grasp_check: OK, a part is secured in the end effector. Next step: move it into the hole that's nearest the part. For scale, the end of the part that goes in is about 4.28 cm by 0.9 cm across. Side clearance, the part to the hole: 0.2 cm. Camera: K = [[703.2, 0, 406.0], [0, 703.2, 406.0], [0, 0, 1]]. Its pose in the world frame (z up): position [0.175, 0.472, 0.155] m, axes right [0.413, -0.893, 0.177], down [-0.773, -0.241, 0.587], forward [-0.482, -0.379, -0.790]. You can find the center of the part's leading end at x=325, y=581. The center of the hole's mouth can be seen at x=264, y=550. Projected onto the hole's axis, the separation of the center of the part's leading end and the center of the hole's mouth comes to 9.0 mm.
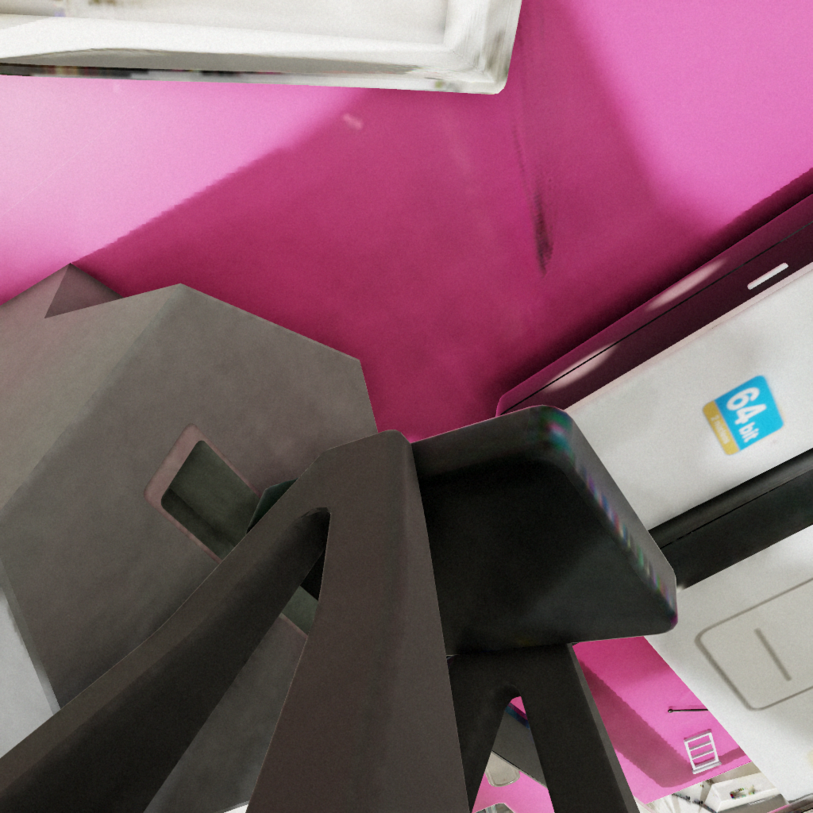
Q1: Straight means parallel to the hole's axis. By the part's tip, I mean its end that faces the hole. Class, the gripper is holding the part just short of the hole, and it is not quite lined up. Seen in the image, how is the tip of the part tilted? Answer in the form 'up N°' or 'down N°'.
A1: down 11°

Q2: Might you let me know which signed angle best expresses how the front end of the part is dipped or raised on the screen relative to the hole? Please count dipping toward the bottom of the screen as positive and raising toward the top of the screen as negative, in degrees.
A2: +11°

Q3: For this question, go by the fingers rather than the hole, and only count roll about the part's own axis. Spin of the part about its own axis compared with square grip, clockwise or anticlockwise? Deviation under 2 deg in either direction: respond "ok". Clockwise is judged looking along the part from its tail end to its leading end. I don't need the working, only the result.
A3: ok

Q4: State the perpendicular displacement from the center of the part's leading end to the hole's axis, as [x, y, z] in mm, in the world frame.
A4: [5.3, 6.0, -0.8]

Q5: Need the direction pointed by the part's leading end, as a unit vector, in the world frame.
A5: [-0.80, 0.46, -0.40]

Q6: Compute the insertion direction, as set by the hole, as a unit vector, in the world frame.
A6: [-0.67, 0.52, -0.54]

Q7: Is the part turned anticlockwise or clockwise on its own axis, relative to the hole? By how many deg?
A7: Clockwise, 1 deg

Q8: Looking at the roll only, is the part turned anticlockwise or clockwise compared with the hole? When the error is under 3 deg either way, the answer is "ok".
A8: ok

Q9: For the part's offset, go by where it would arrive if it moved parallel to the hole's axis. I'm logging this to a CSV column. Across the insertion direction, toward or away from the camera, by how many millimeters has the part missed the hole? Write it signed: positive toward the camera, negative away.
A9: -7

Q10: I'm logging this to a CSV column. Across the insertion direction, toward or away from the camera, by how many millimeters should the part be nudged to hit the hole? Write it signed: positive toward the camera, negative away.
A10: 7
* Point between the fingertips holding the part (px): x=449, y=531
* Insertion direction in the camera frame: [-0.83, 0.07, 0.55]
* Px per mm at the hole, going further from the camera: 4.0
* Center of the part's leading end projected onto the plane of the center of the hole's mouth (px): x=287, y=578
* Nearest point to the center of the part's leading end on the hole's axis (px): x=303, y=552
